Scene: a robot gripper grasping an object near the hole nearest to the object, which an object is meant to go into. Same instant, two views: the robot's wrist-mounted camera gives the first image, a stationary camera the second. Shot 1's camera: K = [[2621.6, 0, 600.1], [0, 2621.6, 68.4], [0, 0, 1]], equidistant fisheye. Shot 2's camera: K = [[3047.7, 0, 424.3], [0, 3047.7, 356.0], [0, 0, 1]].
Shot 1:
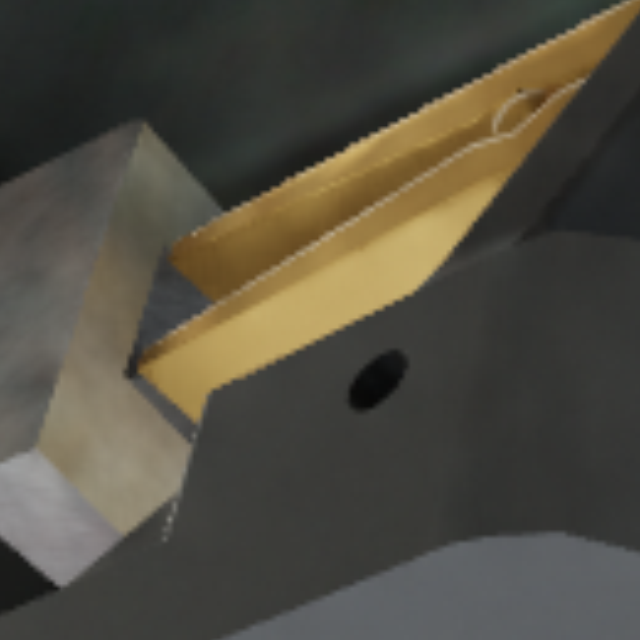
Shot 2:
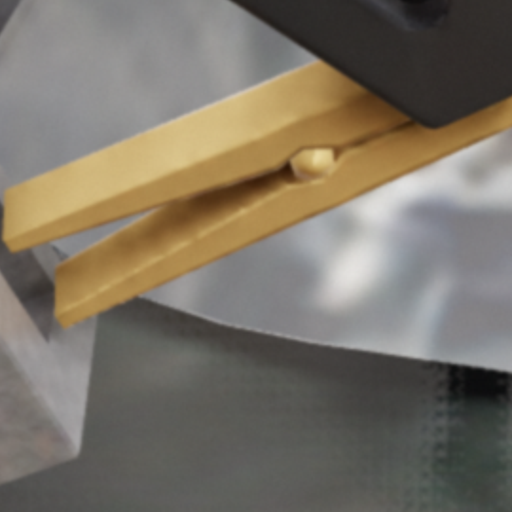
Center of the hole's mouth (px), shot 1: (186, 352)
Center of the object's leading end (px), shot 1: (198, 343)
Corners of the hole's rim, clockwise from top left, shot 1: (164, 243), (243, 331), (209, 464), (123, 375)
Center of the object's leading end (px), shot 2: (34, 259)
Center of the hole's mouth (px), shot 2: (21, 269)
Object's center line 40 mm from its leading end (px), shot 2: (331, 130)
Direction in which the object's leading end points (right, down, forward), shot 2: [-0.91, 0.38, 0.19]
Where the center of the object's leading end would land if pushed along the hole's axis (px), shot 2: (20, 264)
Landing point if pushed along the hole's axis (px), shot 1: (181, 351)
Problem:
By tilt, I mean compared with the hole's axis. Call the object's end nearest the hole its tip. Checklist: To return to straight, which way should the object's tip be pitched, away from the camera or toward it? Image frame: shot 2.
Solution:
The tip should be pitched 3.6° away from the camera.
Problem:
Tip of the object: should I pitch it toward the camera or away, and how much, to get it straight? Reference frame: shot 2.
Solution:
Away, 3.6°
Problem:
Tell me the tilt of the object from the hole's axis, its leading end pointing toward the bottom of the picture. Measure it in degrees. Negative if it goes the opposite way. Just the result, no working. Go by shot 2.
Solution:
2.8
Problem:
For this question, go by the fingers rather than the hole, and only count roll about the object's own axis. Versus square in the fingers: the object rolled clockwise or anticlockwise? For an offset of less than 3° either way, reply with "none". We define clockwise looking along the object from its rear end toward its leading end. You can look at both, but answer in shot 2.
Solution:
none
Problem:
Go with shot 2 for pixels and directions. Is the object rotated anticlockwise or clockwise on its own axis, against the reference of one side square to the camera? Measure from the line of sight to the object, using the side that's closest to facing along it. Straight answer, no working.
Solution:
Anticlockwise
